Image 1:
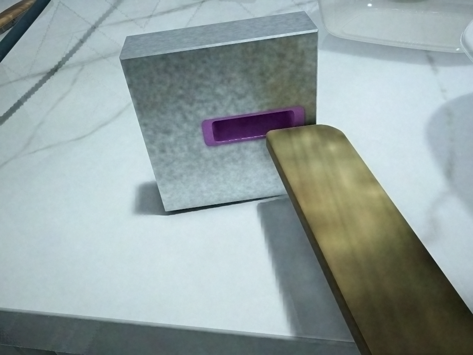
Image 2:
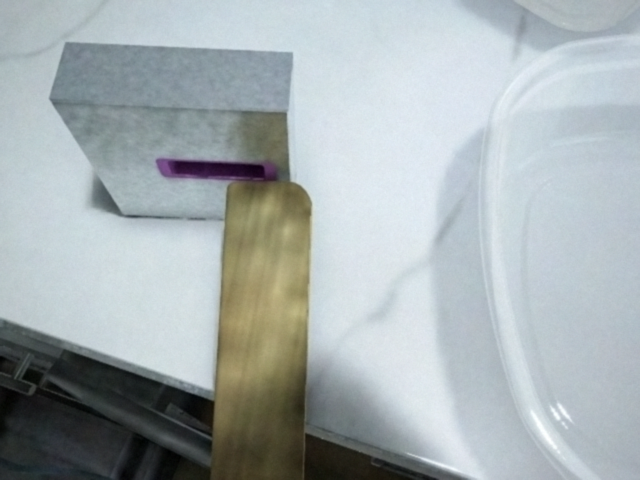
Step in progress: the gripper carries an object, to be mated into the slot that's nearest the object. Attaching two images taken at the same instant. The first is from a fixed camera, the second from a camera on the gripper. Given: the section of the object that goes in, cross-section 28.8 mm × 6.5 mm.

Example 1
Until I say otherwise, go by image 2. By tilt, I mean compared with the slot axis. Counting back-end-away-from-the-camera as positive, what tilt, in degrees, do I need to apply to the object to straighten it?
5 degrees
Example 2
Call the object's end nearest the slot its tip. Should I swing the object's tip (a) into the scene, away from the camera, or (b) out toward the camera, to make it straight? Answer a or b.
b
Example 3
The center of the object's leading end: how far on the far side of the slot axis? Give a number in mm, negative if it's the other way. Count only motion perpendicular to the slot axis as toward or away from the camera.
1.6
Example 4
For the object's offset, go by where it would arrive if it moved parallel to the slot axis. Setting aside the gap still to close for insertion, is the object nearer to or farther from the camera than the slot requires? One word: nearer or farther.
farther
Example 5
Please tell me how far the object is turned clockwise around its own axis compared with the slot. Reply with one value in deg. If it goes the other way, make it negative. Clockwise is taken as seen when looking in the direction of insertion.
4
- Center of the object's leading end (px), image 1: [301, 132]
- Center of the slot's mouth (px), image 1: [253, 126]
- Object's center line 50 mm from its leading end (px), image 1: [342, 209]
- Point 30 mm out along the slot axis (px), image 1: [265, 173]
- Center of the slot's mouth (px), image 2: [217, 170]
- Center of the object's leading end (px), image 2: [271, 184]
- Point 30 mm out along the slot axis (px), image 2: [206, 252]
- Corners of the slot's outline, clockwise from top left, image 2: [166, 160], [263, 164], [265, 180], [172, 175]
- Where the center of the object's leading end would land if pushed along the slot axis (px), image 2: [271, 179]
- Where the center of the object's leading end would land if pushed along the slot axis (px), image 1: [300, 129]
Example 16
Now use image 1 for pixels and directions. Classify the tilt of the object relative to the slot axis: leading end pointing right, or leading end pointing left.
Left
